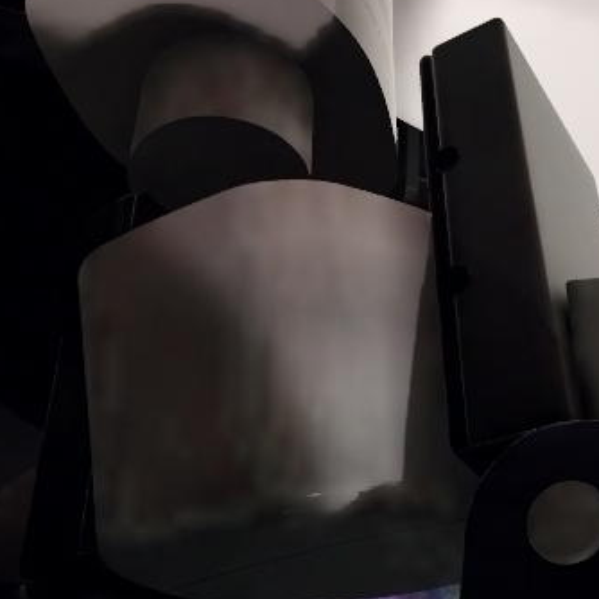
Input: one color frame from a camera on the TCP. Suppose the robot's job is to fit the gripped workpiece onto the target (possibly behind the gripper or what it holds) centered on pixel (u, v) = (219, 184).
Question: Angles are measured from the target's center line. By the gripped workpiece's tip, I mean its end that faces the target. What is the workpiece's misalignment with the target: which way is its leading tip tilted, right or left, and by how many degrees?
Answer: Left, 10 degrees

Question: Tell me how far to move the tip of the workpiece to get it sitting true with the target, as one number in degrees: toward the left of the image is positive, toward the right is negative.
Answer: -10°

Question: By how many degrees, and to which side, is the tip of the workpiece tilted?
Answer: 10° to the left

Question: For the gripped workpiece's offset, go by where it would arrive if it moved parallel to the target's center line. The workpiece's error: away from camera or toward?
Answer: Toward the camera.

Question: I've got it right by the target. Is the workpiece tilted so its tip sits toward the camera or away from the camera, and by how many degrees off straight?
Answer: Tip toward the camera, 12°

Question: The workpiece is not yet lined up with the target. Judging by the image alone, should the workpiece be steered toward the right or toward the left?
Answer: Toward the left

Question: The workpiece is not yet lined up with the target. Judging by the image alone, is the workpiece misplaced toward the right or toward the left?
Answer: Toward the right
